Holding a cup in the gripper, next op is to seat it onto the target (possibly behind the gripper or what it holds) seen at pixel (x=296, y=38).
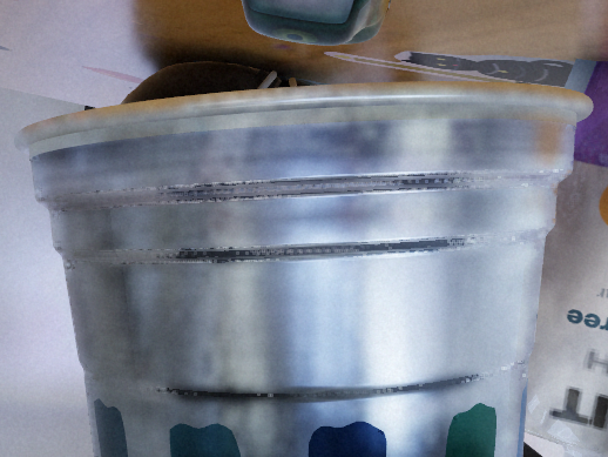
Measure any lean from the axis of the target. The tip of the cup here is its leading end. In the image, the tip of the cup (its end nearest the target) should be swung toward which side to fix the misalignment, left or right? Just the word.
right
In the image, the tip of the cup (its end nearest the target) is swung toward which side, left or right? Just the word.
left
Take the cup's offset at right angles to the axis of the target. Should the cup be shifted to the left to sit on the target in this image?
Yes
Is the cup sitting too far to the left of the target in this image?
No
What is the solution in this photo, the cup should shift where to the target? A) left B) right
A
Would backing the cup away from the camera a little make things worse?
Yes
